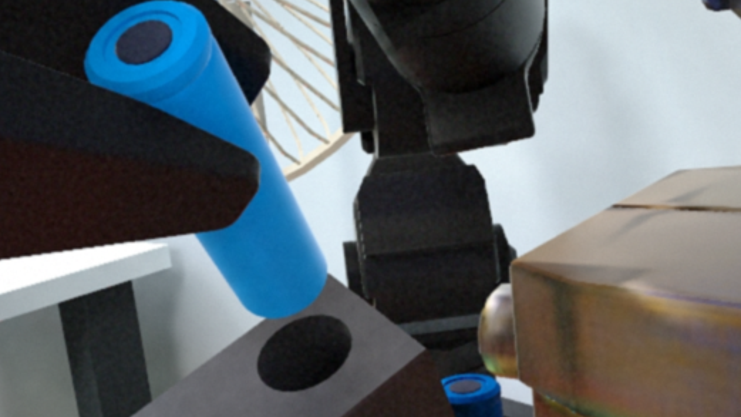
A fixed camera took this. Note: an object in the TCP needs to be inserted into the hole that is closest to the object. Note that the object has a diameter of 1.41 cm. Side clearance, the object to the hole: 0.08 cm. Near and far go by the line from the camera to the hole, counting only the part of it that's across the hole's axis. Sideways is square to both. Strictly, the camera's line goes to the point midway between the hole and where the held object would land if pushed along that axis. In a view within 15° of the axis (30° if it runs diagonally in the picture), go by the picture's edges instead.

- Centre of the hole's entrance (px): x=304, y=351
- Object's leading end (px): x=283, y=280
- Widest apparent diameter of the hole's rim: 101 px
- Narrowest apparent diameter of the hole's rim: 67 px
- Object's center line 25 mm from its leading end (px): x=224, y=179
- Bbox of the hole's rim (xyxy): [257, 315, 351, 391]
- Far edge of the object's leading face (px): x=266, y=248
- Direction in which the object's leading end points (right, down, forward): [0.19, 0.56, 0.81]
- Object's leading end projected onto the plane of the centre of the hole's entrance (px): x=314, y=340
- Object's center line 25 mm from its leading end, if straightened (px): x=217, y=149
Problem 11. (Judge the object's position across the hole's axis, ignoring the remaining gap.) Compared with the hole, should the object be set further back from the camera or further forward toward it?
Further forward
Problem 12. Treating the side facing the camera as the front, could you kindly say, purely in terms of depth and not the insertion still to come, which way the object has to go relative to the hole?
Toward the front
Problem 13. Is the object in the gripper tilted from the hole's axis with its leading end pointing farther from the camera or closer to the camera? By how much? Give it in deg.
15° farther
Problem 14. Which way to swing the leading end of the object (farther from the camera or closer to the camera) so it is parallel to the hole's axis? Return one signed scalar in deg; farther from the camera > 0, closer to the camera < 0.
-15
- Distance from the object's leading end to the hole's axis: 2.6 mm
